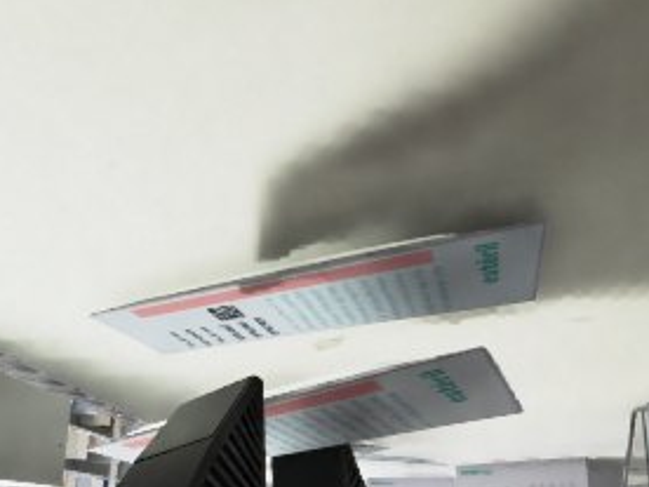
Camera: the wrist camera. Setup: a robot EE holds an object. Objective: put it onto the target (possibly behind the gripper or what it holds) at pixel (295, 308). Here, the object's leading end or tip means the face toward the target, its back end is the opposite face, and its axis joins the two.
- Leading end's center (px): (271, 408)
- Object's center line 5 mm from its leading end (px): (270, 424)
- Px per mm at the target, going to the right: 3.5
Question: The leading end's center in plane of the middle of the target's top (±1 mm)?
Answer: No
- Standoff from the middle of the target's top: 28.4 mm
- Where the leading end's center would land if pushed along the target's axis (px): (274, 315)
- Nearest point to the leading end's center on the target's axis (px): (292, 404)
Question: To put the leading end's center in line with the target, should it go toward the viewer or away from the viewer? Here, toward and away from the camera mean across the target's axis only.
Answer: Toward
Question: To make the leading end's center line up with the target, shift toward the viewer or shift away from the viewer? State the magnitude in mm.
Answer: Toward, 5.0 mm
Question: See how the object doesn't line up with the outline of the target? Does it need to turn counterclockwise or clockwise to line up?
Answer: clockwise
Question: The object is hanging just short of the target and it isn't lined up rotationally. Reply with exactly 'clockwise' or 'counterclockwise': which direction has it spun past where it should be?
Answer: counterclockwise
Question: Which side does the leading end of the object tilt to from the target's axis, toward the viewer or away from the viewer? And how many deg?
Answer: Away, 9.0°
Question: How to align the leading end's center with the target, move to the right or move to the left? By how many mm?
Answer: Right, 6.1 mm
